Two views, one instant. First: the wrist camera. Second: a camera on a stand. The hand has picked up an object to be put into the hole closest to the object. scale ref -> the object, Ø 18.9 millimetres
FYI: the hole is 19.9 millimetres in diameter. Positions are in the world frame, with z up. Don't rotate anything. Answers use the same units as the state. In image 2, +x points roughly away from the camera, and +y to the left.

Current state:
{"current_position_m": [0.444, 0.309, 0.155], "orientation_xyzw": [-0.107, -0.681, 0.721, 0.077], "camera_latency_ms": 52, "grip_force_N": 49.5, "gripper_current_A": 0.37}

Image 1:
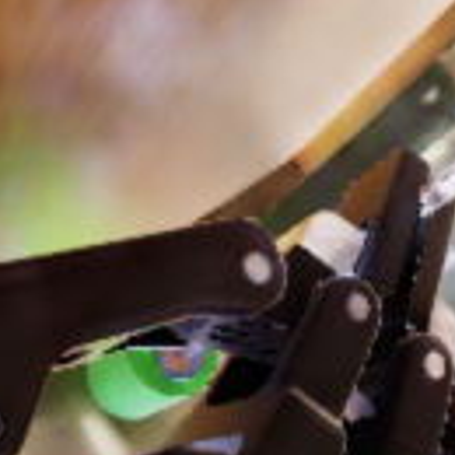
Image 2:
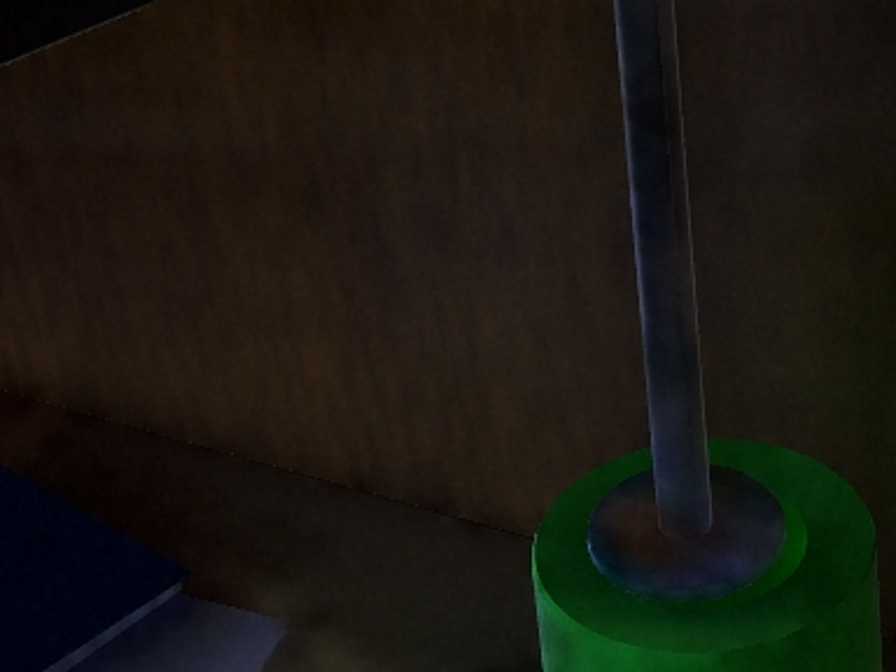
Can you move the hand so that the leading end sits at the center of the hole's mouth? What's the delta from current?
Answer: [0.001, -0.002, -0.002]
